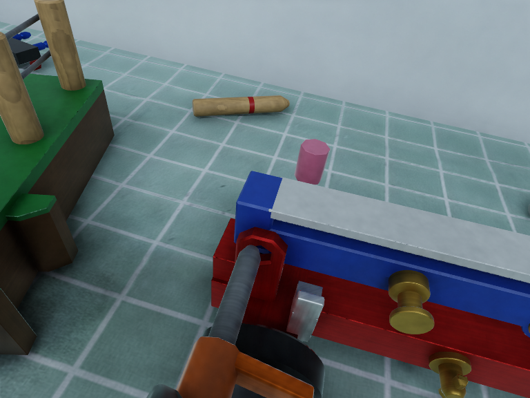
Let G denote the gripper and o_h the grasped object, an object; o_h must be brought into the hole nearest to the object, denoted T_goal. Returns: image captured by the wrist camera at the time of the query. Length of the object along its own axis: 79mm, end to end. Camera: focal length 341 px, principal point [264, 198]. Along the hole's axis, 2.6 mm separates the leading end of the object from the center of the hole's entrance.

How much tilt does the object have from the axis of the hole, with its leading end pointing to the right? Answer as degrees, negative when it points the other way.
-0.8
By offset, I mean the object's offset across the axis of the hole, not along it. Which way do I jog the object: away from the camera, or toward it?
away
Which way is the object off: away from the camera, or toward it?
toward
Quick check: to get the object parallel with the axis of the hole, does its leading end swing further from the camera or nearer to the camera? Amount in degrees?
Nearer, 0.7°
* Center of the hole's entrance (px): [259, 255]
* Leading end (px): [252, 248]
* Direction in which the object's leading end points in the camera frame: [0.23, -0.64, 0.74]
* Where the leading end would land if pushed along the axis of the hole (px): [254, 243]
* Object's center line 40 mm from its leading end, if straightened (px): [213, 358]
